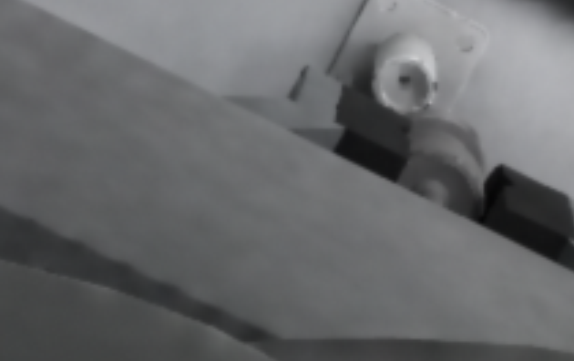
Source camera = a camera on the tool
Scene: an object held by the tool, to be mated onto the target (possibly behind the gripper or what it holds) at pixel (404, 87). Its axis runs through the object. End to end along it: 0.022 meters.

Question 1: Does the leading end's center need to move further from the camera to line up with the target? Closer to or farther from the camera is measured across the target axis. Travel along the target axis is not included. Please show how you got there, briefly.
Leading end at [429, 161], target at [404, 87]
Gap along the axis ≈ 1.4 mm
Pushed straight on, it lands at [429, 158]
Its miss has a component of 70.9 px further from the camera
Scale that way ≈ 7.39 px/mm
Offset = 70.9 / 7.39 = 9.6 mm
Answer: No
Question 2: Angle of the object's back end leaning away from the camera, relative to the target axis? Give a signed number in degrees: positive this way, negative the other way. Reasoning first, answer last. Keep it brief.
If it were straight, the object would be seen about 17° from end-on
It's seen about 20° from end-on
Its back end leans 20 - 17 = 3° further from the camera, so its leading end points nearer to the camera
Answer: 3
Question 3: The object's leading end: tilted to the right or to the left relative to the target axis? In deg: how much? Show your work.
Leading end at [429, 161]
10 mm back along its center line: [428, 189]
If it were straight, that would be at [429, 184]
The difference has a component of 1.0 px to the left
At about 8.07 px/mm, that's 1.0 / 8.07 = 0.1 mm
Its back end leans asin(0.1 / 10) = 1° that way, so its leading end points to the right
Answer: Right, 1 deg
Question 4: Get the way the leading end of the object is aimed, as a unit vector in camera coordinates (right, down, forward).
[-0.02, -0.27, 0.96]
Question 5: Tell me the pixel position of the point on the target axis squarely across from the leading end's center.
[404, 89]
